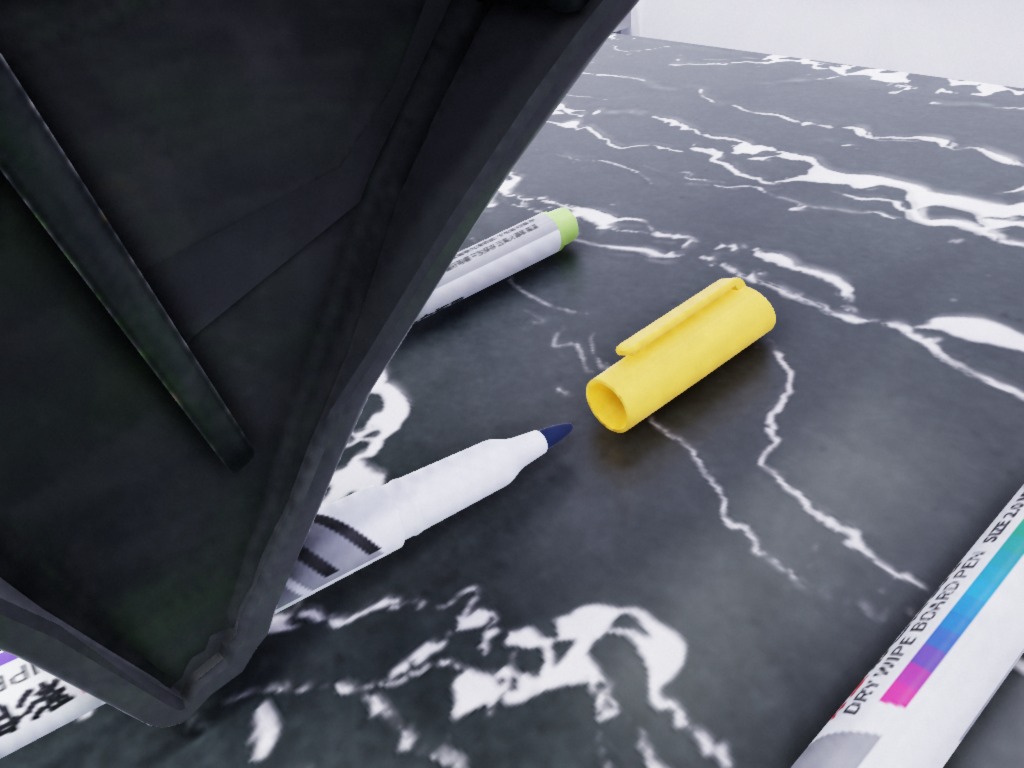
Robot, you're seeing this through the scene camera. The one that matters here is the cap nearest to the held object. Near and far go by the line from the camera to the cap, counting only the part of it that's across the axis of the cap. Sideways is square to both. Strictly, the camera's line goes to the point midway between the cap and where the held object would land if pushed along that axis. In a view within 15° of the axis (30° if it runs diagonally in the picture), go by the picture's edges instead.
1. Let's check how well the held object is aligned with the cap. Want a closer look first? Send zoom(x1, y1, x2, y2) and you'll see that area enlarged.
zoom(440, 320, 680, 560)
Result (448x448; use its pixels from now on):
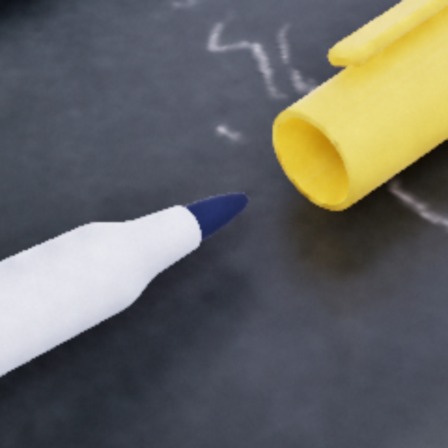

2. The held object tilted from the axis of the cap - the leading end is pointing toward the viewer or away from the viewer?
Away

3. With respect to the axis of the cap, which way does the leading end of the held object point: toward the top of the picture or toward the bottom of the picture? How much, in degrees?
7 degrees down

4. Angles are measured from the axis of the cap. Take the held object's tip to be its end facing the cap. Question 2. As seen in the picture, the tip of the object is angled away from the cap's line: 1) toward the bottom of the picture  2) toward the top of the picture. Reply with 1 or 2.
1

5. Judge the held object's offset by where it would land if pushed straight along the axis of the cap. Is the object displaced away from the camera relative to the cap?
Yes

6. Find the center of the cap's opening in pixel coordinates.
x=311, y=161

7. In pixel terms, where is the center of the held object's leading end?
x=246, y=197

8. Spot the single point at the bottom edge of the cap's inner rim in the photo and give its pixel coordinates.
x=340, y=202

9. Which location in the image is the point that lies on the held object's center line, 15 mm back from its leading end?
x=121, y=258

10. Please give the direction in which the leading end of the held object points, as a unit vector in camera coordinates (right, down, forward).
[0.77, -0.32, 0.56]

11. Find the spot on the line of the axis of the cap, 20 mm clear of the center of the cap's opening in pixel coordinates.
x=150, y=273

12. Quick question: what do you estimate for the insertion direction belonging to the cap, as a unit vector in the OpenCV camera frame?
[0.76, -0.47, 0.44]

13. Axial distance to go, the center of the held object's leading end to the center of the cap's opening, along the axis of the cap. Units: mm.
6.8 mm

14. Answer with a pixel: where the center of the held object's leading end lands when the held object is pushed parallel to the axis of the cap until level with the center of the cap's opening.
x=298, y=162
